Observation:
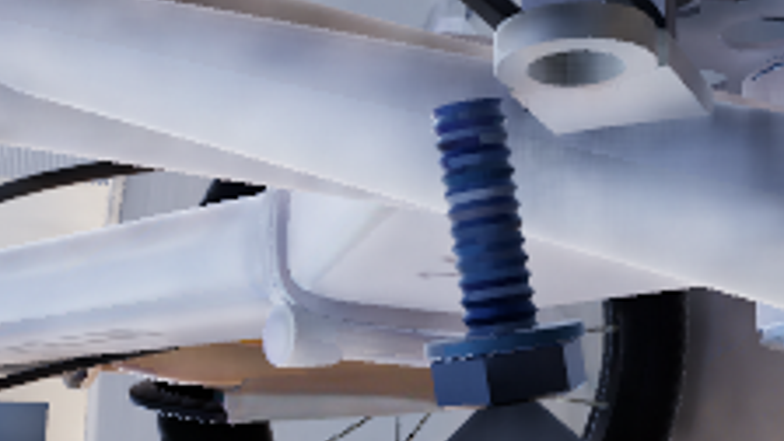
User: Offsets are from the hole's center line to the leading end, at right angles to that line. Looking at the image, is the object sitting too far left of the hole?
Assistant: Yes
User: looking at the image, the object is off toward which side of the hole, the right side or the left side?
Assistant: the left side
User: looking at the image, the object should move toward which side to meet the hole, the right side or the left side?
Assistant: the right side
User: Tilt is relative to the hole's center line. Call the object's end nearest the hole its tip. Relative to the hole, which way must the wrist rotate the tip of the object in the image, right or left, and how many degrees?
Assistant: Right, 9 degrees
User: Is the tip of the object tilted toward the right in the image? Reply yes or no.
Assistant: no
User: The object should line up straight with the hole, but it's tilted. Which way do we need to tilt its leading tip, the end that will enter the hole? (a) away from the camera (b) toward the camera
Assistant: a
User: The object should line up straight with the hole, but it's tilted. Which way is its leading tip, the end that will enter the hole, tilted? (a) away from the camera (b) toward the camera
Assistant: b
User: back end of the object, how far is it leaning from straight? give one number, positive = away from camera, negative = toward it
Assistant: +11°
